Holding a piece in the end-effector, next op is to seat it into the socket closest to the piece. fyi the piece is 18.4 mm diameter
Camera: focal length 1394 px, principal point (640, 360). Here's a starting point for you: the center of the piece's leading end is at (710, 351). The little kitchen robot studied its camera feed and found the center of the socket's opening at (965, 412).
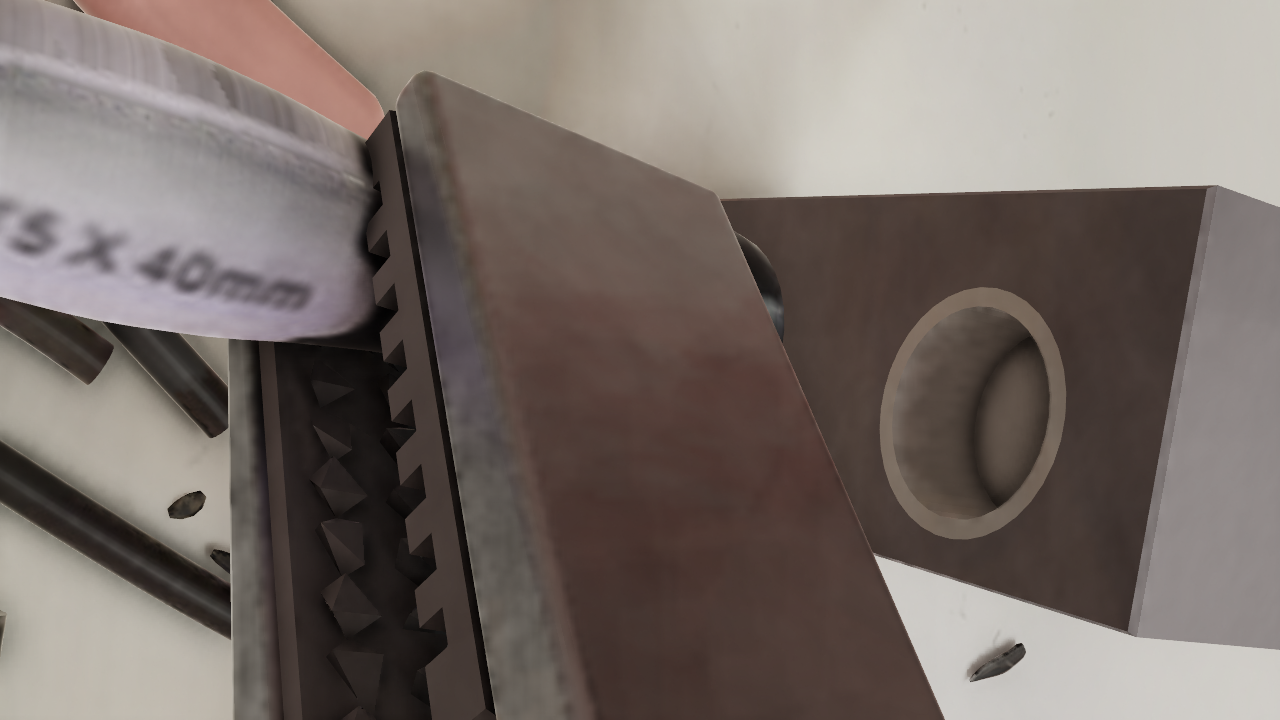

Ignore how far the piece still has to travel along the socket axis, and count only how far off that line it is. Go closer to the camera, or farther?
Farther.

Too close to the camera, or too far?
Too close.

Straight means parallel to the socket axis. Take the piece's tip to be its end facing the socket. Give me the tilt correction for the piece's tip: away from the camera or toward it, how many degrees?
Toward the camera, 8°

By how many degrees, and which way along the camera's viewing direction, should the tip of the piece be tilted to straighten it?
8° toward the camera

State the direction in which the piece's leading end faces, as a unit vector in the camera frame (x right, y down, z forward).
[0.75, 0.20, 0.62]

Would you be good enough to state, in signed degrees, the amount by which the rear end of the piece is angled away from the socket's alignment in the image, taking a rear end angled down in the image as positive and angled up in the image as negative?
-3°

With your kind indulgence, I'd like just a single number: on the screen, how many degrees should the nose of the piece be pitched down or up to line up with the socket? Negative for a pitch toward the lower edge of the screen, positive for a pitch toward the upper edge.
+3°

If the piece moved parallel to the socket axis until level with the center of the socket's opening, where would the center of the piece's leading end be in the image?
(1001, 409)

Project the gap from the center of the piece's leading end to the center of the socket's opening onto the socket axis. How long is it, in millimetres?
31 mm

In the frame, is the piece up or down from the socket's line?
It's up from the line in the frame.

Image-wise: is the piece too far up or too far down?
Too far up

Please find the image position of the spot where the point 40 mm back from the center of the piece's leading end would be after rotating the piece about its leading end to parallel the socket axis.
(175, 244)

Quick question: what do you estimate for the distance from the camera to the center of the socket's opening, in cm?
12.9 cm
